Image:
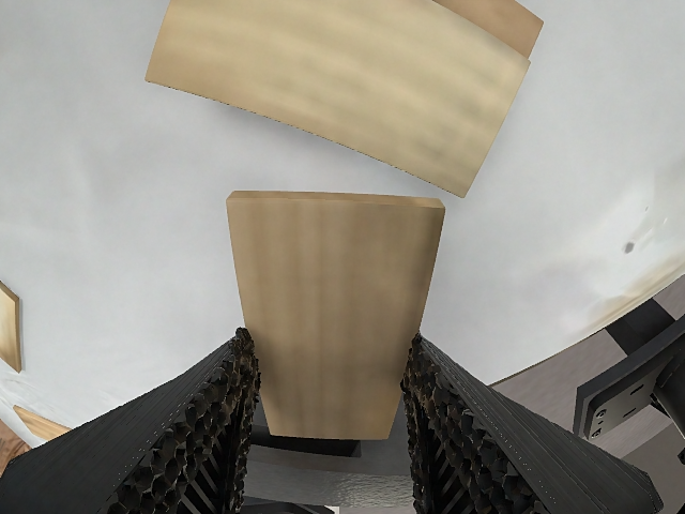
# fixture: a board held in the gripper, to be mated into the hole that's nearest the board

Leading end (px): (329, 433)
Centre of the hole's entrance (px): (301, 442)
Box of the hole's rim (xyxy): [238, 422, 361, 457]
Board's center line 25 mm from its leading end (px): (329, 400)
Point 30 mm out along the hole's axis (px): (313, 401)
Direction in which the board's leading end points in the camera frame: [-0.04, 0.85, 0.53]
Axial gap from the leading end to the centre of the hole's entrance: 9 mm
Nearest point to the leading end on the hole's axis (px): (304, 430)
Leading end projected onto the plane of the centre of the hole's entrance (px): (324, 444)
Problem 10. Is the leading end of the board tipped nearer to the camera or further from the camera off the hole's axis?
Further
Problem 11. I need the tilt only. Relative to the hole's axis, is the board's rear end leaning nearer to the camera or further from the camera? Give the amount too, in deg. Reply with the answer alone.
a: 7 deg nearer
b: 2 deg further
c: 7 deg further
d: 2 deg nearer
a
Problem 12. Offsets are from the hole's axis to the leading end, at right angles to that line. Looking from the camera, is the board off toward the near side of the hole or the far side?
Far side
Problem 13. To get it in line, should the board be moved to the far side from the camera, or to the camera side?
To the camera side, 3 mm.
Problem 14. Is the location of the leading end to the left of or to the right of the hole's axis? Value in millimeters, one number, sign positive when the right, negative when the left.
10
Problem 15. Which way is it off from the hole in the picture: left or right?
Right
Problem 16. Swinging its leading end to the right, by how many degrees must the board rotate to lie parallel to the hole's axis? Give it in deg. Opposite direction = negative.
-10
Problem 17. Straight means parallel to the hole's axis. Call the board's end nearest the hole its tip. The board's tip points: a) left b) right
b
